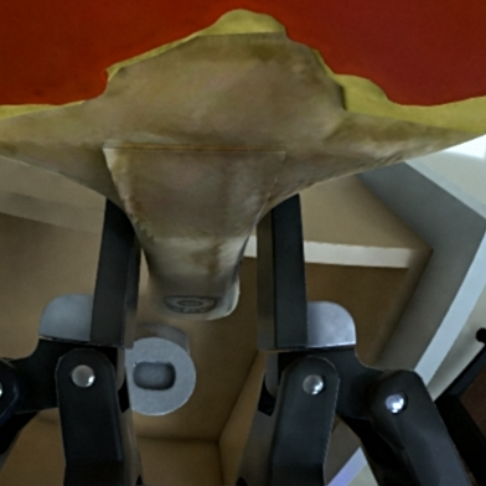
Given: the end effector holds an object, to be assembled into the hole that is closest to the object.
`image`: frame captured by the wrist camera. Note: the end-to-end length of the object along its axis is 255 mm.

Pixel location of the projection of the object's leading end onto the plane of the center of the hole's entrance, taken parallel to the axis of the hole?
[157, 367]
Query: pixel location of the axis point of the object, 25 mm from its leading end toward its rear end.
[195, 270]
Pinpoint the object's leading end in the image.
[193, 288]
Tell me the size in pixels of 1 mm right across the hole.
1.3
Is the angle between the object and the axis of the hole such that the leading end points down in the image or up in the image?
up
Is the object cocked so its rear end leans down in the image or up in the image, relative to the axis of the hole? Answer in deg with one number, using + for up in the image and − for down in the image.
-6
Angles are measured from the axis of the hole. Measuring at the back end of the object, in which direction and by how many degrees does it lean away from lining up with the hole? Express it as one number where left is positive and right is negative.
+6°
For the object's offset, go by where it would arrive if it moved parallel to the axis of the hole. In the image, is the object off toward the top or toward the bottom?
Top
